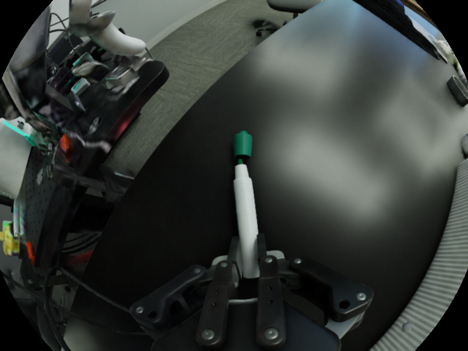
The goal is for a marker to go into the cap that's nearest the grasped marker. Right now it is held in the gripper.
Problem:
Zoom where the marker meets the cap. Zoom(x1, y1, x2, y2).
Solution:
zoom(200, 120, 300, 220)
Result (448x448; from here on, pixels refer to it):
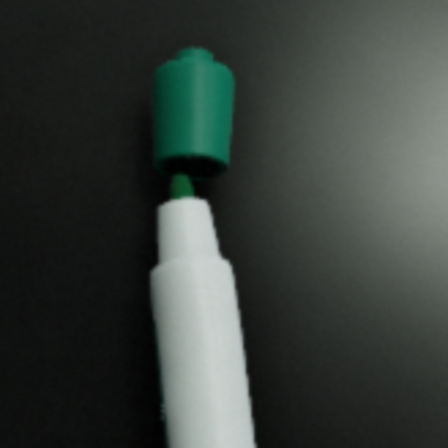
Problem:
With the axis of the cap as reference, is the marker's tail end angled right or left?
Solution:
right
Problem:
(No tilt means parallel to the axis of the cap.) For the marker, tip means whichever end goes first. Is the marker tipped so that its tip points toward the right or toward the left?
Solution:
Its tip points toward the left.
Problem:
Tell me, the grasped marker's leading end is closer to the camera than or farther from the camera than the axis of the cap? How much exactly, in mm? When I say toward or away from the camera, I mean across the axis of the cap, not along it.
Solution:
1 mm closer
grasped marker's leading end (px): (179, 176)
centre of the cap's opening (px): (190, 168)
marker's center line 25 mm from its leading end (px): (192, 287)
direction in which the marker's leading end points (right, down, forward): [-0.10, -0.95, 0.28]
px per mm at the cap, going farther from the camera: 1.6
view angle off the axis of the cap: 69°
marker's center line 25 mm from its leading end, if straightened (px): (173, 288)
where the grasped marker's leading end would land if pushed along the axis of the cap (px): (179, 165)
